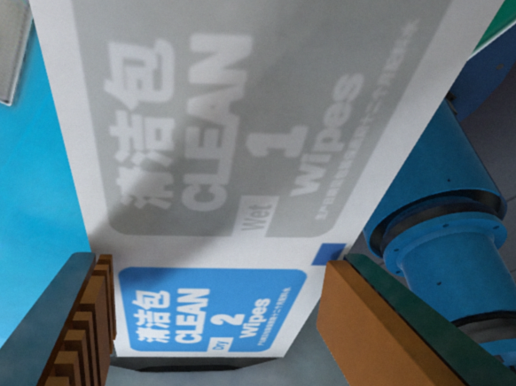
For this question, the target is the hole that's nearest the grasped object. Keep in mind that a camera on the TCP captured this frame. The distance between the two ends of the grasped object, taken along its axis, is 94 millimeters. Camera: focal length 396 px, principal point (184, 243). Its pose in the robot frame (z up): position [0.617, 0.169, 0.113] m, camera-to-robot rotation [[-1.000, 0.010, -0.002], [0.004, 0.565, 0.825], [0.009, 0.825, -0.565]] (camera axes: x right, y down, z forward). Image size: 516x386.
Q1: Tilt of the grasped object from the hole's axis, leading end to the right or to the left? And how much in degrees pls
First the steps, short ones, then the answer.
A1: Leading end at (200, 356)
50 mm back along its center line: (222, 243)
If it were straight, that would be at (201, 256)
The difference has a component of 22.0 px to the right
At about 5.99 px/mm, that's 22.0 / 5.99 = 3.7 mm
Its rear end leans asin(3.7 / 50) = 4° that way, so its leading end points to the left
=> left, 4 deg

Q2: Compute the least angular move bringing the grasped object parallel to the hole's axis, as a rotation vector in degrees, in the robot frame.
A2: [-3, 0, 4]

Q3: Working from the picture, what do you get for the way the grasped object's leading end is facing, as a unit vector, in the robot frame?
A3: [0.04, 1.00, 0.06]

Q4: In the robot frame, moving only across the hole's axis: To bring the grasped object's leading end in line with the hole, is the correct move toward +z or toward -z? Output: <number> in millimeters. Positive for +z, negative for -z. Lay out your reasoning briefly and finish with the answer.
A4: Move to the right ≈ -3.7 mm, along [-1.00, -0.03, -0.01]
Move away from the viewer ≈ 0.1 mm, along [0.01, 0.00, -1.00]
z: -3.7 × -0.01 + 0.1 × -1.0 = -0.1 mm
=> -0.1

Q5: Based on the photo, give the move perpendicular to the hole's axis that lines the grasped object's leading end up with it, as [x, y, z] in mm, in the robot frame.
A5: [3.7, 0.1, -0.1]

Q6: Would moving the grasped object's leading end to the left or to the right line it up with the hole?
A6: left

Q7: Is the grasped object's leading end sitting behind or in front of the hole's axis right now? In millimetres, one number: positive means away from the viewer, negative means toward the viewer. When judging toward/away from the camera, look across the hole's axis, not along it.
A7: -0.1

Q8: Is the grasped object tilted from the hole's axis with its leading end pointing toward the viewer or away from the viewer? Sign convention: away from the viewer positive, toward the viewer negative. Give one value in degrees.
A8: -3

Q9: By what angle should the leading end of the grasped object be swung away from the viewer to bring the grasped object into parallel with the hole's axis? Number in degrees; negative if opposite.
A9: +3

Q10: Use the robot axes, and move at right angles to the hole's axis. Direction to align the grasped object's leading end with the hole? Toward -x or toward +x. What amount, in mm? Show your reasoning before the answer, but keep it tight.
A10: Move to the right ≈ -3.7 mm, along [-1.00, -0.03, -0.01]
Move away from the viewer ≈ 0.1 mm, along [0.01, 0.00, -1.00]
x: -3.7 × -1.0 + 0.1 × 0.01 = 3.7 mm
=> +x, 3.7 mm

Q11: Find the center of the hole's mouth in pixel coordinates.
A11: (187, 359)

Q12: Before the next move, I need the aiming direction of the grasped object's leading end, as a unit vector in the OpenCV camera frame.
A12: [-0.04, 0.61, 0.79]

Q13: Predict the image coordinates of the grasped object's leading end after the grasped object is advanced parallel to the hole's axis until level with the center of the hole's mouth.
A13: (200, 359)
